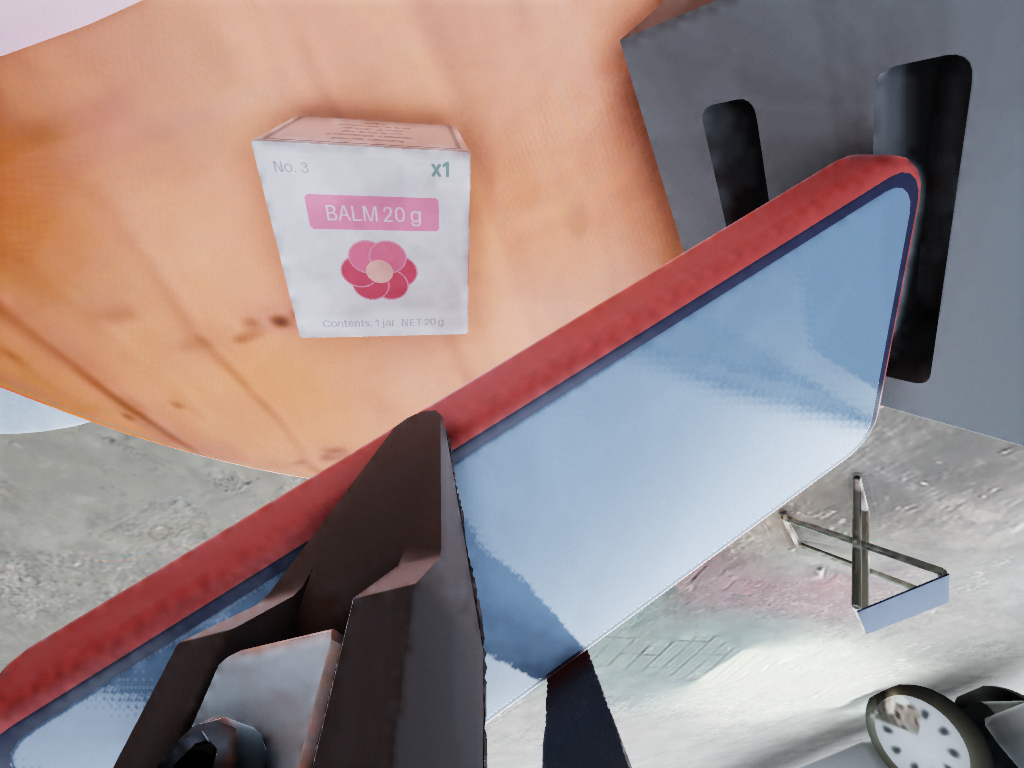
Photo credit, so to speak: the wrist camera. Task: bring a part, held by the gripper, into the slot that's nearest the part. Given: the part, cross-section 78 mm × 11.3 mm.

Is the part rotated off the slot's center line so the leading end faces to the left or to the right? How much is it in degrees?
14° right
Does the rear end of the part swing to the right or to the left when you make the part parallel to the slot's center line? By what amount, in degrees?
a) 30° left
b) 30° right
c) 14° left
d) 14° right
d
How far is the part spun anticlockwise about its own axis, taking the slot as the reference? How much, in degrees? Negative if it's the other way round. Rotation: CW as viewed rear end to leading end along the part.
-1
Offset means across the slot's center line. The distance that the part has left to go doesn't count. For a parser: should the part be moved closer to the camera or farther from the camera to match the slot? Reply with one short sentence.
It should be moved closer to the camera.
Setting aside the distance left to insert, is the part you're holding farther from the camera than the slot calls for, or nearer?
Farther
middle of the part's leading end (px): (874, 314)
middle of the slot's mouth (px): (907, 260)
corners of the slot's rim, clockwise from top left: (874, 70), (976, 48), (928, 386), (870, 372)
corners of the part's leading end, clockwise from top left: (868, 164), (931, 166), (879, 424), (840, 406)
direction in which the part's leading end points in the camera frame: [0.84, -0.52, 0.14]
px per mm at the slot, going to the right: 5.6
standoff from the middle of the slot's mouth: 7 mm
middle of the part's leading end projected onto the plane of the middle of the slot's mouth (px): (891, 292)
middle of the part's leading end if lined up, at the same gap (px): (889, 283)
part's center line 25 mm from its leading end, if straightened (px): (816, 392)
